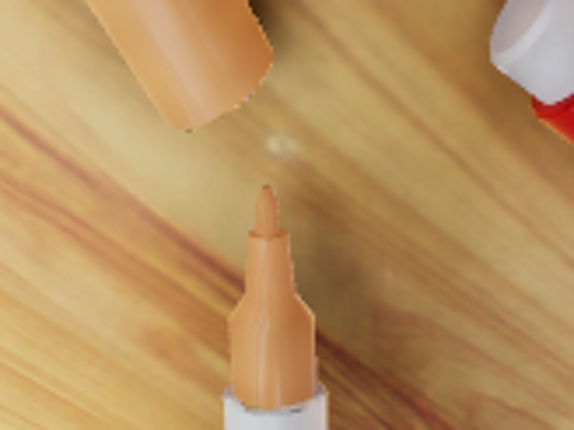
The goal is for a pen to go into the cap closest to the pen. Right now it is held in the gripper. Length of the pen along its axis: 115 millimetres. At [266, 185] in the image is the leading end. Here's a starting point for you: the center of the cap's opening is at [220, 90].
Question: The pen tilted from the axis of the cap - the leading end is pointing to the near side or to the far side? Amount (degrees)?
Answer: Far side, 8.9°

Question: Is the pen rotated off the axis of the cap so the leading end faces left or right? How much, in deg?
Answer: Right, 29.8°

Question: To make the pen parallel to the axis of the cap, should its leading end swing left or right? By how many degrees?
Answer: Left, 29.8°
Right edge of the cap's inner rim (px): [266, 57]
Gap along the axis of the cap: 10.8 mm
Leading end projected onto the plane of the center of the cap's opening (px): [212, 98]
